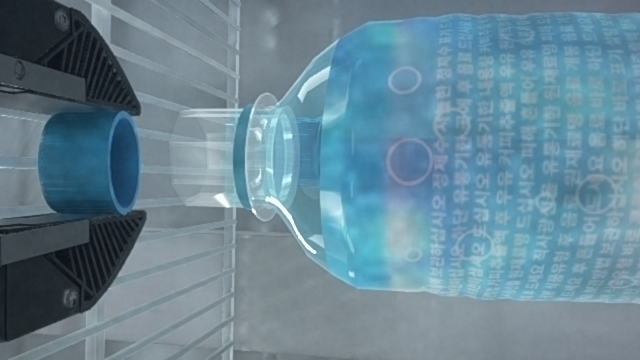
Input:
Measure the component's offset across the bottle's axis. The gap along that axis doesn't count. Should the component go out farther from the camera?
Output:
No
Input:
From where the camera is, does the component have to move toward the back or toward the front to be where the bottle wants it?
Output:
front
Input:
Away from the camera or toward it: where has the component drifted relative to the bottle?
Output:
Away from it
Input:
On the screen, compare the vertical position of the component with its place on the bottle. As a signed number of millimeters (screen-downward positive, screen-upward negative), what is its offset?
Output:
+2.1 mm
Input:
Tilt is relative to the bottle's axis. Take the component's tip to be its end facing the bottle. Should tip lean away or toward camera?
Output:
toward
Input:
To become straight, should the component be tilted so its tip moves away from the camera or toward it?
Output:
It should be tilted so its tip moves toward the camera.
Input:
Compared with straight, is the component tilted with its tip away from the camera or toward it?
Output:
It's tilted with its tip away from the camera.
